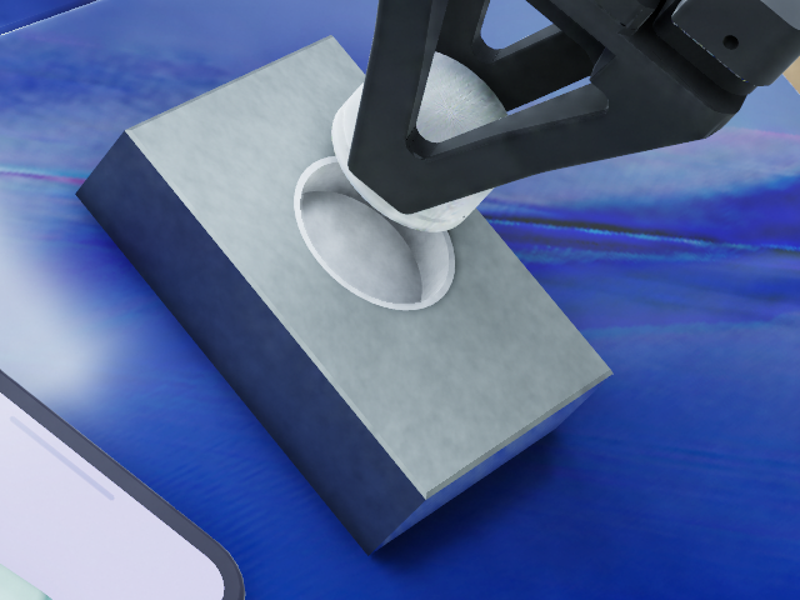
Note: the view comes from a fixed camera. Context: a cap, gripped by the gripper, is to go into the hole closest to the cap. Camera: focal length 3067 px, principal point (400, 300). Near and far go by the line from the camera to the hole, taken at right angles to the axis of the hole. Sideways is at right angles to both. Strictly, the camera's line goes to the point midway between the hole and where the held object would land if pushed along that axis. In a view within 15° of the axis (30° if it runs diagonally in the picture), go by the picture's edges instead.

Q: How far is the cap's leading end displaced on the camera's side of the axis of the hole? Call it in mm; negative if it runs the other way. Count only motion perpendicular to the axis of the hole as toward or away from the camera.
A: -14
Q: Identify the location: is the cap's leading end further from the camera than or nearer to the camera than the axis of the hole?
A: Further
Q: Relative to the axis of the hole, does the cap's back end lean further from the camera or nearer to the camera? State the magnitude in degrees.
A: Further, 1 deg
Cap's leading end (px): (402, 163)
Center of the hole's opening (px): (375, 231)
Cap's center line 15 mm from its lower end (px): (447, 115)
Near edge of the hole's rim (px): (337, 274)
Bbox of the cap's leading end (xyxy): [332, 96, 471, 231]
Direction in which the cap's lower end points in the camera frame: [-0.54, 0.55, 0.64]
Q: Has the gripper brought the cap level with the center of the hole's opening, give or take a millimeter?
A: No
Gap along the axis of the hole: 5 mm
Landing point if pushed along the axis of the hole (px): (389, 178)
